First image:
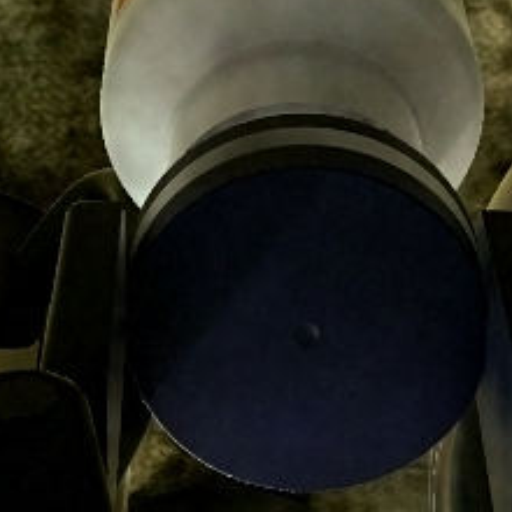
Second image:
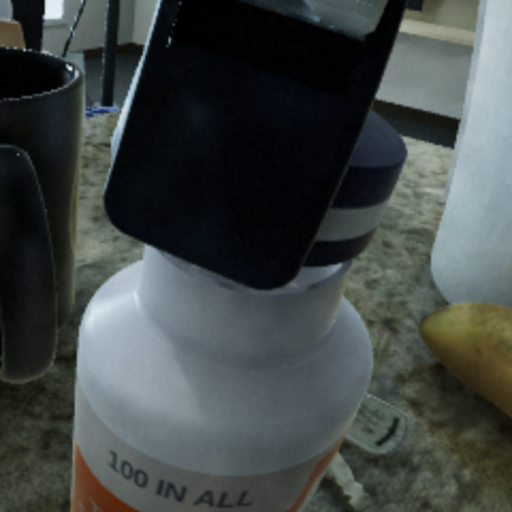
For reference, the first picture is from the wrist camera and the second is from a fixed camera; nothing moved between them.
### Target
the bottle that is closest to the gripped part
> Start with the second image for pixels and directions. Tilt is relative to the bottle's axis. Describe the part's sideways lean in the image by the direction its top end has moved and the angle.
Right, 12°
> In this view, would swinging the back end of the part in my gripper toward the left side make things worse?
No
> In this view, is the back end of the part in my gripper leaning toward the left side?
No
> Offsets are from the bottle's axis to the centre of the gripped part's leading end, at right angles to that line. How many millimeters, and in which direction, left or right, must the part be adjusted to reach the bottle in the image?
2.4 mm, right
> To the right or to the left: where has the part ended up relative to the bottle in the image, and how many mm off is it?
To the left, 2.4 mm
